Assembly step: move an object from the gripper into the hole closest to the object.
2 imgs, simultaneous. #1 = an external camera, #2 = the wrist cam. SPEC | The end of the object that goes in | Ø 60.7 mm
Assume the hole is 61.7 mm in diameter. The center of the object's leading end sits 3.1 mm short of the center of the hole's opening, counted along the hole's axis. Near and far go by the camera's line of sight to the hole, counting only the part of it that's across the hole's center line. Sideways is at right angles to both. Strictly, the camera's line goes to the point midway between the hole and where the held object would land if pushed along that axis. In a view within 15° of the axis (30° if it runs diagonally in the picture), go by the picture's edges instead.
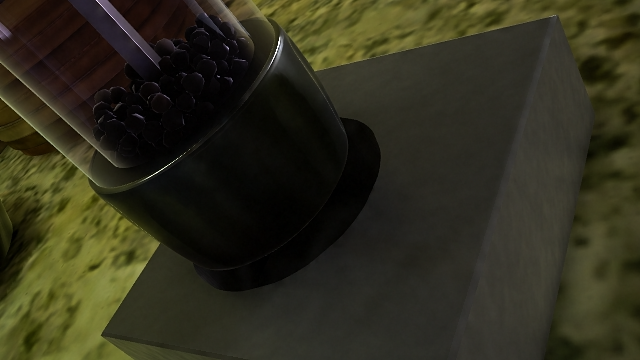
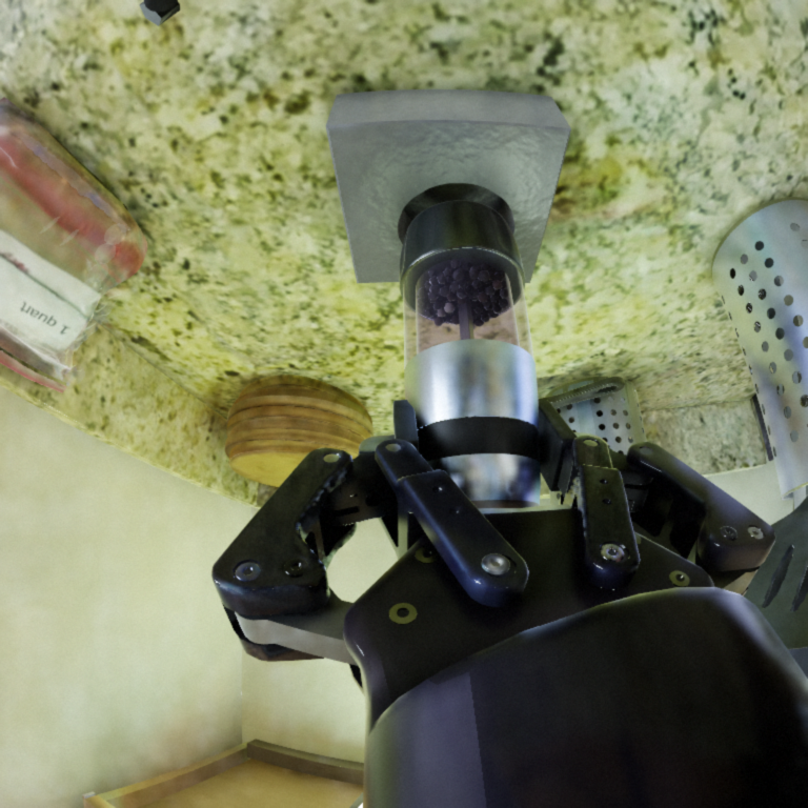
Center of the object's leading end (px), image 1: [267, 191]
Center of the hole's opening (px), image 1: [281, 196]
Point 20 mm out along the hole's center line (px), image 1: [238, 146]
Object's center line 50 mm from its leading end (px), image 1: [139, 54]
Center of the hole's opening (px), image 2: [456, 229]
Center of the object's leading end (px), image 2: [457, 237]
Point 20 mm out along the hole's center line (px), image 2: [459, 256]
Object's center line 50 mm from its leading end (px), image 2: [465, 314]
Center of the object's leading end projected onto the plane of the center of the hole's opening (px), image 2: [457, 233]
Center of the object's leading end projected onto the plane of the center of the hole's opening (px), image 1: [273, 198]

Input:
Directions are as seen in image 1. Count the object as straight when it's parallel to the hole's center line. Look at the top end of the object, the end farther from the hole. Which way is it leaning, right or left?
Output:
Left

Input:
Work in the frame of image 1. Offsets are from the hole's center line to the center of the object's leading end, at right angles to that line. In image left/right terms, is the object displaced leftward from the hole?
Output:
Yes

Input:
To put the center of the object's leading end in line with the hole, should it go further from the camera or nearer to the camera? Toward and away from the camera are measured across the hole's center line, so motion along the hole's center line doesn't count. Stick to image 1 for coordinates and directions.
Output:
Nearer

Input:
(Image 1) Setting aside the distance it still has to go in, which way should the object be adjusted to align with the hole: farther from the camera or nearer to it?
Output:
Nearer

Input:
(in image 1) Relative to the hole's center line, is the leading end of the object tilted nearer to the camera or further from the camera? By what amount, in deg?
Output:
Nearer, 1.5 deg

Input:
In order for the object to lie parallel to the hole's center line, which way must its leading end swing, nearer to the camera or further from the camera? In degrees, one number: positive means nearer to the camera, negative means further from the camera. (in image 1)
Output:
-1.5

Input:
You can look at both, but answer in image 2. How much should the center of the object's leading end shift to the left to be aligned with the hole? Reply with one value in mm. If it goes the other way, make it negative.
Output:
0.2
